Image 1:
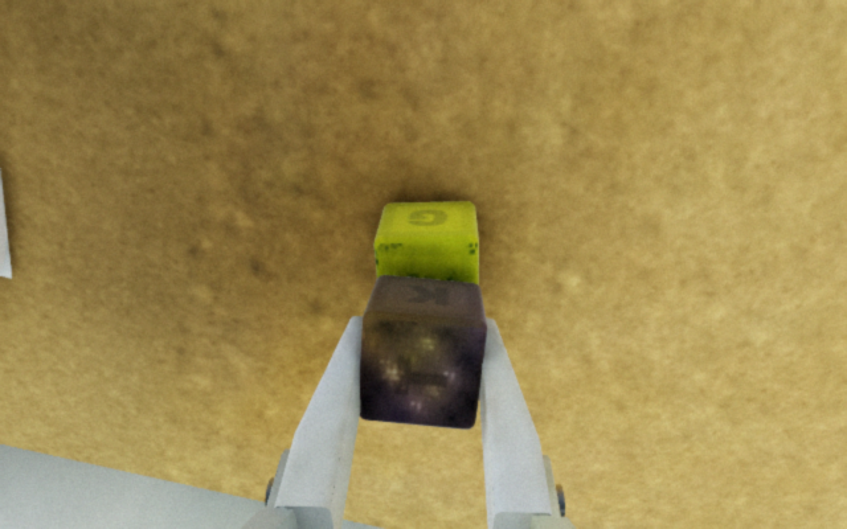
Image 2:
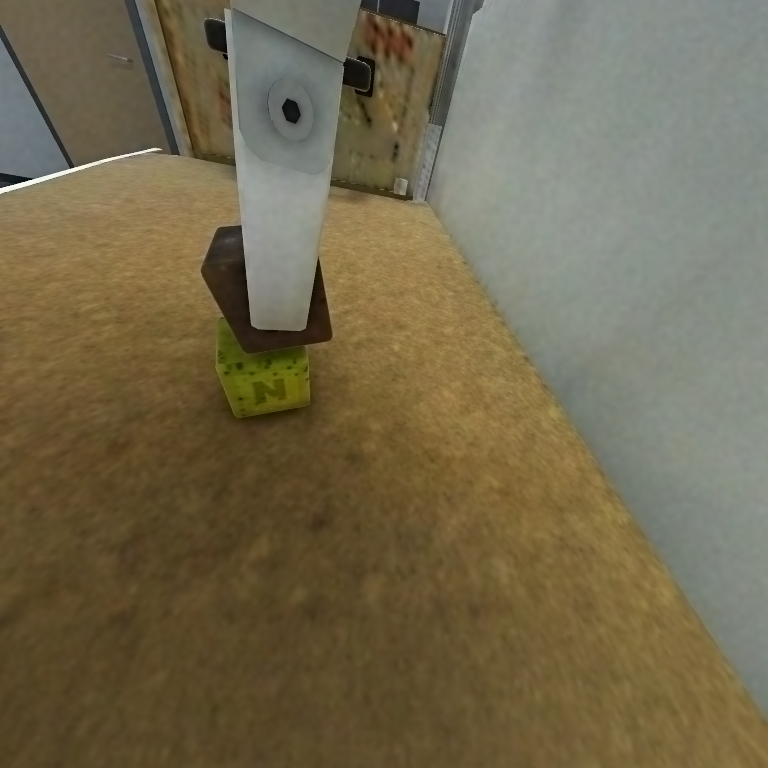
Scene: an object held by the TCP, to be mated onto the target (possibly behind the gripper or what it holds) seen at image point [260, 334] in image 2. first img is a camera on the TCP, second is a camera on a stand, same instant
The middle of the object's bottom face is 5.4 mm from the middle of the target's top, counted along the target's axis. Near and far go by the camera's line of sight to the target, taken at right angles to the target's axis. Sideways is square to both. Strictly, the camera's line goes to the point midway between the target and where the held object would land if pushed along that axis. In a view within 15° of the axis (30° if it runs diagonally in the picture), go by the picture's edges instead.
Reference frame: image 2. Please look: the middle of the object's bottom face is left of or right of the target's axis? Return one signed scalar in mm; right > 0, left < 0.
13

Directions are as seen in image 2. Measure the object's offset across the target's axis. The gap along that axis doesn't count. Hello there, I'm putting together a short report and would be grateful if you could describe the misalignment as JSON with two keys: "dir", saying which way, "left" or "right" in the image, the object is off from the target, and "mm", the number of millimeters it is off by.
{"dir": "right", "mm": 13}

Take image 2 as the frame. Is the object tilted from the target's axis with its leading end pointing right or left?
Right

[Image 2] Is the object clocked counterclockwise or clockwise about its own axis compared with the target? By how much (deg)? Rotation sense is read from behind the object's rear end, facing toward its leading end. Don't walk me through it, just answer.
Clockwise, 7°

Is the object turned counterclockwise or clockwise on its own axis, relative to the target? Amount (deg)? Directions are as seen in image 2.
Clockwise, 7°

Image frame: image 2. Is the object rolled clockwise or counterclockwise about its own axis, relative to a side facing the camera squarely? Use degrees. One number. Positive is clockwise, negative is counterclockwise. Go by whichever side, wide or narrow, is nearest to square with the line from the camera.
9
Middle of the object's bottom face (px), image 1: (425,324)
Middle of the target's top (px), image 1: (427,285)
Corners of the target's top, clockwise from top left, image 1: (374,242), (477,240), (476,326), (382,327)
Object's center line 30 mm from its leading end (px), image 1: (421,364)
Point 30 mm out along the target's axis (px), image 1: (423,335)
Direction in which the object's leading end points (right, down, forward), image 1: [0.04, -0.31, 0.95]
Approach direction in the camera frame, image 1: [0.04, -0.47, 0.88]
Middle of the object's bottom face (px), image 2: (289,324)
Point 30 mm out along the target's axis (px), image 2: (247,269)
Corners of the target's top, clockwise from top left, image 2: (217,315), (294,311), (307,355), (215,365)
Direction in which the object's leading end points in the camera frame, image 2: [0.00, 0.65, 0.76]
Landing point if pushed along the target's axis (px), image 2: (290,334)
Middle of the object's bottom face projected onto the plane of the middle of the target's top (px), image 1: (425,315)
